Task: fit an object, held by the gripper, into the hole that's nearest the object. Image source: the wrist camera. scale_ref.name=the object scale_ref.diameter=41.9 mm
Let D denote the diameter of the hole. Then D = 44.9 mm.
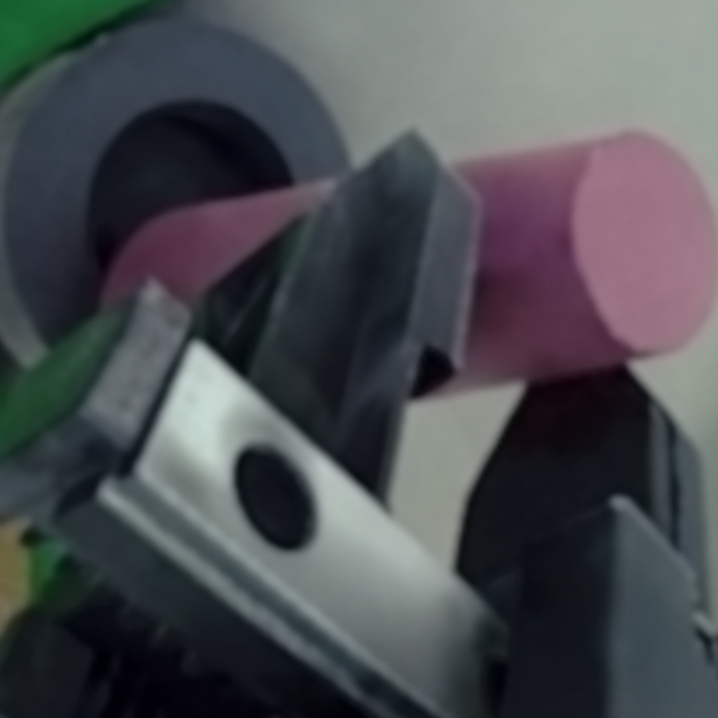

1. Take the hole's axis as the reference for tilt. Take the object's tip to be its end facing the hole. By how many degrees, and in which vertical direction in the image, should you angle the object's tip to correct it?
7° up
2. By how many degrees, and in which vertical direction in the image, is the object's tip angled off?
7° down
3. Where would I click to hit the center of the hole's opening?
(198, 219)
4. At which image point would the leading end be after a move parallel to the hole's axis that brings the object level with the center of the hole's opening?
(189, 321)
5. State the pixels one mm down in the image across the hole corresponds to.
5.4
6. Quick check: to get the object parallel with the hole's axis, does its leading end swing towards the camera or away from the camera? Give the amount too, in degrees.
Towards, 1 degree
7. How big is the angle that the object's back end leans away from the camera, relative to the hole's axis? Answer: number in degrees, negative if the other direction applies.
-1
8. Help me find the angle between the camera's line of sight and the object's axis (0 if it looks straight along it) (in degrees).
27 degrees
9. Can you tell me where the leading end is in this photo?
(207, 323)
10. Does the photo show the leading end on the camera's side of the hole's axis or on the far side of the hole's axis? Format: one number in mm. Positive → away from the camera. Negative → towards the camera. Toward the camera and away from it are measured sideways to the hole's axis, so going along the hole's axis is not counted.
-2
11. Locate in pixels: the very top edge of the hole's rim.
(200, 99)
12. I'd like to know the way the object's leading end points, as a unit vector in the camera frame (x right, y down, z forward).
[-0.52, 0.09, 0.85]
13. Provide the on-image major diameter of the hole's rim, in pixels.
241 px
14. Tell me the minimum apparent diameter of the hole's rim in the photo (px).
212 px
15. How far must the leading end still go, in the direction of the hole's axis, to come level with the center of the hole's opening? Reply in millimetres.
7 mm
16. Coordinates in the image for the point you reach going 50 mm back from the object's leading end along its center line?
(365, 294)
